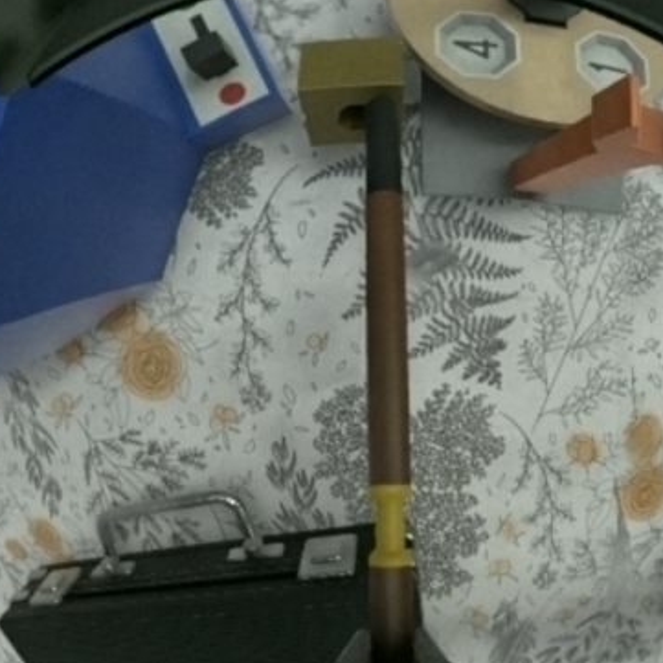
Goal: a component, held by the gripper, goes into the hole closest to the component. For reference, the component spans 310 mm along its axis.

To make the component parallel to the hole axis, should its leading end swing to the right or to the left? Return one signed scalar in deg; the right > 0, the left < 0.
0
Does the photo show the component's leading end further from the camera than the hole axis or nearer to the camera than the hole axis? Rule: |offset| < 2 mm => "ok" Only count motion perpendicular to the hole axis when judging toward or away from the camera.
Nearer
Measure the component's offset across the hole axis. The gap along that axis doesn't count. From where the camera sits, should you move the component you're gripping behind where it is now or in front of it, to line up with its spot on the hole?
Behind
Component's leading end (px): (382, 102)
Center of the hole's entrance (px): (358, 117)
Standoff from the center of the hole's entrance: 2.3 mm
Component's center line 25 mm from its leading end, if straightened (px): (383, 147)
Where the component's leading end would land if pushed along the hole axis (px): (382, 98)
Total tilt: 1°
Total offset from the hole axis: 14.0 mm
